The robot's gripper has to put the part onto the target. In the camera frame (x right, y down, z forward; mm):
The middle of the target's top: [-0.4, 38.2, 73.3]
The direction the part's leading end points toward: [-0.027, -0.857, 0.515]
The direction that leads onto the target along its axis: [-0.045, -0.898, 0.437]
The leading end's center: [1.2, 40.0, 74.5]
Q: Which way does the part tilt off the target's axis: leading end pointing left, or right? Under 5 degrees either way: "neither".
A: neither
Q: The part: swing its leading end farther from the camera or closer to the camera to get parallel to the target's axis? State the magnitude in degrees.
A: 5 degrees closer
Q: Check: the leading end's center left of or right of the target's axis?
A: right
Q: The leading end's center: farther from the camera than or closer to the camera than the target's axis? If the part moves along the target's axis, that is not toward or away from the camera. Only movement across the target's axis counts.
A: farther
